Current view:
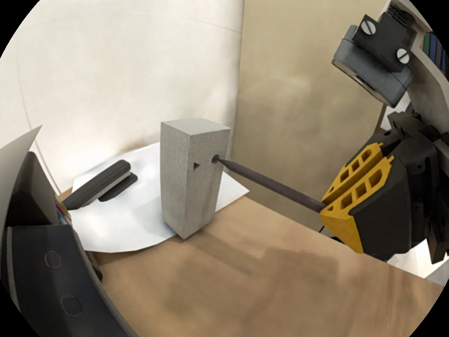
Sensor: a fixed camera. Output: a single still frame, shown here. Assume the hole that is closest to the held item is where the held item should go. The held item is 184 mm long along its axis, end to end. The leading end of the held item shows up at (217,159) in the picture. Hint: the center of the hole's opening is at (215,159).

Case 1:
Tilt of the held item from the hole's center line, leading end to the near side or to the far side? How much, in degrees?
near side, 8°
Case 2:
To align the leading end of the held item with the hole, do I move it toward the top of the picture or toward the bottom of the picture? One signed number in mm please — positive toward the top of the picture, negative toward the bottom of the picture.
-1
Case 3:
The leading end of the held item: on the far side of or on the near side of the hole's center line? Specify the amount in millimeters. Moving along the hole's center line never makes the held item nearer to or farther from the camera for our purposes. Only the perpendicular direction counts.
far side, 2 mm
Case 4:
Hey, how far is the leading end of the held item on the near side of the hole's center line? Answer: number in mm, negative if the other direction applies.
-2
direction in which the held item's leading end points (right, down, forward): [-0.84, -0.41, 0.37]
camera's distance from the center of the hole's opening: 14.5 cm
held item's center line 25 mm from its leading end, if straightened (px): (241,171)
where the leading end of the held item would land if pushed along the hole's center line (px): (217,159)
